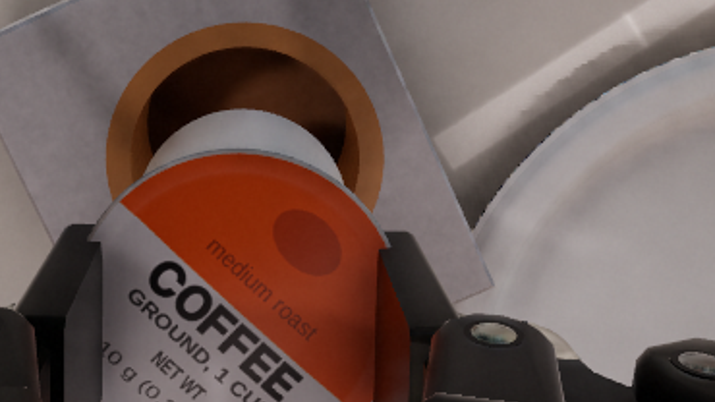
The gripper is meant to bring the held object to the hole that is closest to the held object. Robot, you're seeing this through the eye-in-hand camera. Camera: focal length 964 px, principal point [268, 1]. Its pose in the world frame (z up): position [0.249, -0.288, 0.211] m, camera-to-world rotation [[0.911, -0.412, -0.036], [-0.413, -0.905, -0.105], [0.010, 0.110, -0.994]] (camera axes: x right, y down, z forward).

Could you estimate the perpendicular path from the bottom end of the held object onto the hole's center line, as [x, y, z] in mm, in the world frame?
[4.0, 7.6, 0.0]

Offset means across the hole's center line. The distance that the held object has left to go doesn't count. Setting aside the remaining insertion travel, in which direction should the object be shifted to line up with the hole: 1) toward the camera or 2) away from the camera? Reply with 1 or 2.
1

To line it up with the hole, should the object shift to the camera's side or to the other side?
the camera's side

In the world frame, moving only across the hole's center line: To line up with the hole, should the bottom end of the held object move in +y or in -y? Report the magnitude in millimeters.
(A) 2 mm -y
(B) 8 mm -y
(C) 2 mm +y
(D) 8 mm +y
D

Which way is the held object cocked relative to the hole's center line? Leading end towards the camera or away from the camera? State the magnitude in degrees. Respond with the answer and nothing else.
1° away

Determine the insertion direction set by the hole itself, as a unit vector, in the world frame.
[0.00, 0.00, -1.00]

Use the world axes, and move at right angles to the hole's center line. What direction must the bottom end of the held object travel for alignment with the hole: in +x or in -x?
+x

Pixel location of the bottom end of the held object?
[242, 211]

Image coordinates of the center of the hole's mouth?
[245, 160]

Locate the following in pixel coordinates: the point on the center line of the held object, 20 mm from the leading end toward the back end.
[240, 249]

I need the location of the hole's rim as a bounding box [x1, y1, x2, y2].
[131, 47, 358, 270]

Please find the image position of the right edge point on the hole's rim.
[359, 165]

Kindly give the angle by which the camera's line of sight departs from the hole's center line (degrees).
16

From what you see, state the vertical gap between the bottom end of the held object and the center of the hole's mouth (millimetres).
3

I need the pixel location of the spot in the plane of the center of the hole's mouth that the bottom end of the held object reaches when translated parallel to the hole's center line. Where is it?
[242, 205]

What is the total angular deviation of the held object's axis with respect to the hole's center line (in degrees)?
1
